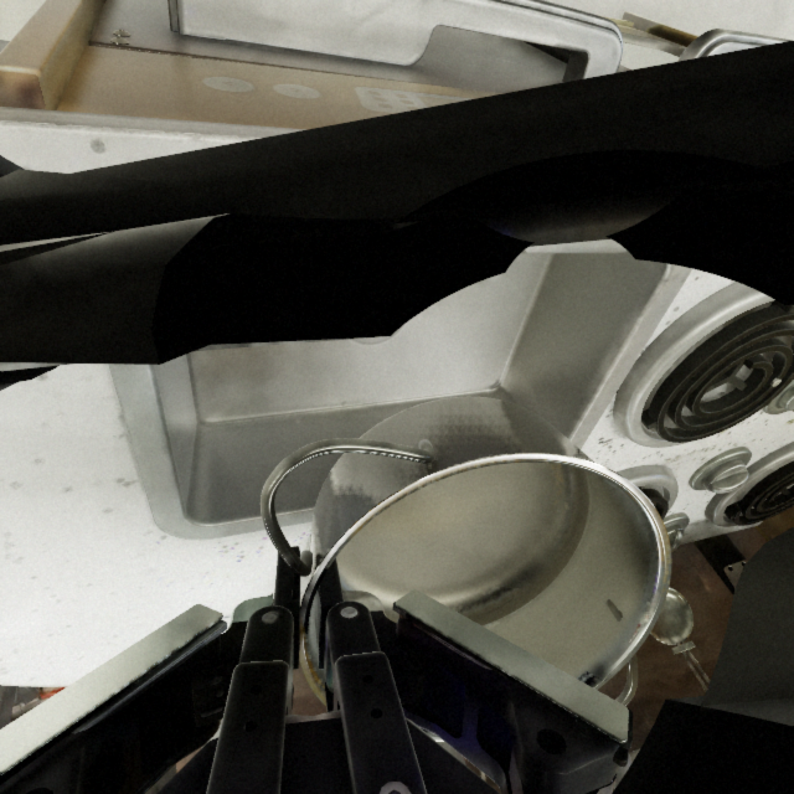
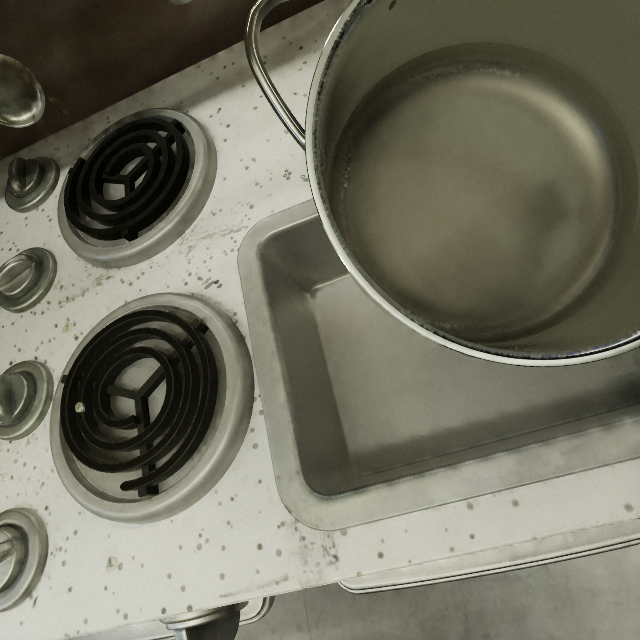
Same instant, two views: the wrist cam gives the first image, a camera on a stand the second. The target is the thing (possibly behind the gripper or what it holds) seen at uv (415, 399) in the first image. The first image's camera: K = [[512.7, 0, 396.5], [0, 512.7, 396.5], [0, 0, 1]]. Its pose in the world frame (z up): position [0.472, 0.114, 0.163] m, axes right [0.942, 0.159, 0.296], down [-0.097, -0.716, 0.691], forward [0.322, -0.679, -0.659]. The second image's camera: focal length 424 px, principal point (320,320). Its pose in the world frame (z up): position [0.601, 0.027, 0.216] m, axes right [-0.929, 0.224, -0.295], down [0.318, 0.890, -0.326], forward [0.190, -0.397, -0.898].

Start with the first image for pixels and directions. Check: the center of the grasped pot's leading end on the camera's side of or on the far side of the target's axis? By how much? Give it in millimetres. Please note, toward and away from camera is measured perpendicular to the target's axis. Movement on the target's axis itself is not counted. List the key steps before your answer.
The first image: leading end at (445,509), target at (415,399)
The second image: leading end at (468,203), target at (478,287)
Let g be the gap along the axis, d the offset away from the first image's camera, and s the offset to the right in the first image
s ≈ -7.8 mm
In the first image it looks 49.8 mm out along the axis: 0.76 g + 0.64 d + 0.01 s = 49.8
In the second image it looks -7.1 mm across the axis (right is positive): -0.79 d - 0.62 s = -7.1
Solving: g = 52.9 mm, d = 15.1 mm
=> Far side, 15.1 mm
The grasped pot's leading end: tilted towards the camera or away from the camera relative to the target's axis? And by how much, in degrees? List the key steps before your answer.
If it were straight, the grasped pot would be seen about 62° from end-on
It's seen about 39° from end-on
Its back end leans 62 - 39 = 23° towards the camera, so its leading end points away from the camera
=> Away, 23 degrees
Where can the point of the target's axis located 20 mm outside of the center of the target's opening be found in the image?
(429,429)
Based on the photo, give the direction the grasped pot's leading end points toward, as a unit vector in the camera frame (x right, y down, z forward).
[-0.17, -0.41, 0.90]
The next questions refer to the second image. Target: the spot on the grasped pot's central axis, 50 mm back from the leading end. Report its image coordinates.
(521,149)
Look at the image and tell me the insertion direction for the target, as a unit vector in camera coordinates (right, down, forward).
[0.30, 0.33, 0.90]
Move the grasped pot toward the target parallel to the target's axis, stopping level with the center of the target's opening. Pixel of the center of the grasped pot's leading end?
(466,260)
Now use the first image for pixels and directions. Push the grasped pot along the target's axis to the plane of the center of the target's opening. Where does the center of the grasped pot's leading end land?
(408,423)
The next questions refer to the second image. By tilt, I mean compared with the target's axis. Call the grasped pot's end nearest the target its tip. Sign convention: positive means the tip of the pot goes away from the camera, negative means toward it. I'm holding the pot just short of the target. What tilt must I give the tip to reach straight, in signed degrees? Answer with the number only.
-15
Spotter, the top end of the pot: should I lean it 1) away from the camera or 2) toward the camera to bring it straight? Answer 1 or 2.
1
